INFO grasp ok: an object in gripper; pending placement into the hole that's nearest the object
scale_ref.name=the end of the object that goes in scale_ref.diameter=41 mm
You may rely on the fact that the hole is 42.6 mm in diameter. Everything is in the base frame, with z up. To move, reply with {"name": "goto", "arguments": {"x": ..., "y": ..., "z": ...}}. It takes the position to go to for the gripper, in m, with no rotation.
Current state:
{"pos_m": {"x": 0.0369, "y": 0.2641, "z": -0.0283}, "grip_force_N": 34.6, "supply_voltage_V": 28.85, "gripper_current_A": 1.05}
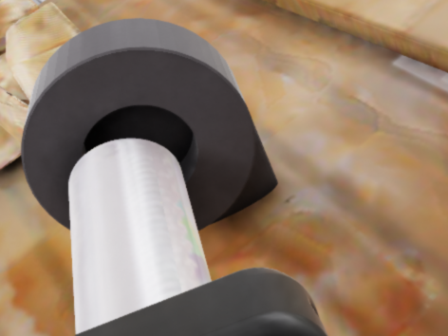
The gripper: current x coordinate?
0.0369 m
